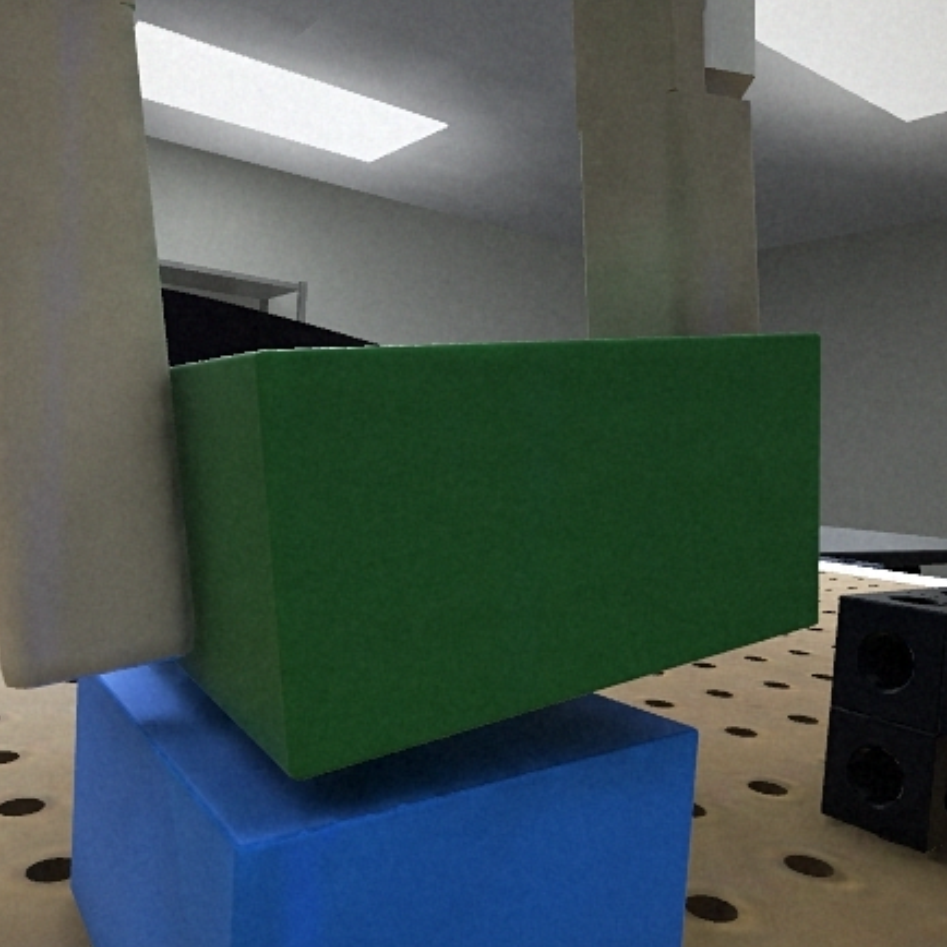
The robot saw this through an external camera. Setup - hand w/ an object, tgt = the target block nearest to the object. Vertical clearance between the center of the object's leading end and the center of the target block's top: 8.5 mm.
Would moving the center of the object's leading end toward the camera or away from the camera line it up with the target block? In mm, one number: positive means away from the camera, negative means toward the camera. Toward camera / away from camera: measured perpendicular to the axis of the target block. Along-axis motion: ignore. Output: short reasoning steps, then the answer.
Lower end at (441, 620), target block at (352, 690)
Gap along the axis ≈ 8.5 mm
Pushed straight on, it lands at (437, 690)
Its miss has a component of 4.3 px away from the camera
Scale that way ≈ 2.26 px/mm
Offset = 4.3 / 2.26 = 1.9 mm
Answer: -1.9
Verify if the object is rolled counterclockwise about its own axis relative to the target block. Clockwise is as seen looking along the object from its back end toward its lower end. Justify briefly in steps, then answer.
Across its lower end, its midline runs from (185, 675) to (634, 579)
Matched to the target block, that would run from (194, 683) to (618, 576)
So it's rolled about 5° clockwise
Answer: no
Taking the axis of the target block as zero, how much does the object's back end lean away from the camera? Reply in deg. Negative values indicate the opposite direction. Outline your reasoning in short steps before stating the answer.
If it were straight, the object would be seen about 79° from end-on
It's seen about 74° from end-on
Its back end leans 79 - 74 = 5° toward the camera, so its lower end points away from the camera
Answer: -5
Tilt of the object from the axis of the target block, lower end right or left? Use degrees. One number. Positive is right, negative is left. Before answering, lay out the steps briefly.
Lower end at (441, 620)
30 mm back along its center line: (427, 366)
If it were straight, that would be at (457, 367)
The difference has a component of 30.2 px left
At about 8.63 px/mm, that's 30.2 / 8.63 = 3.5 mm
Its back end leans asin(3.5 / 30) = 7° that way, so its lower end points right
Answer: 7
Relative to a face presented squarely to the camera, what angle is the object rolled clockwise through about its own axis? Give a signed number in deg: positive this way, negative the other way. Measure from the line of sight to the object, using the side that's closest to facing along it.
-30
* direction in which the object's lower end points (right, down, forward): [0.06, 0.99, 0.14]
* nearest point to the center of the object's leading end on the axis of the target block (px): (356, 619)
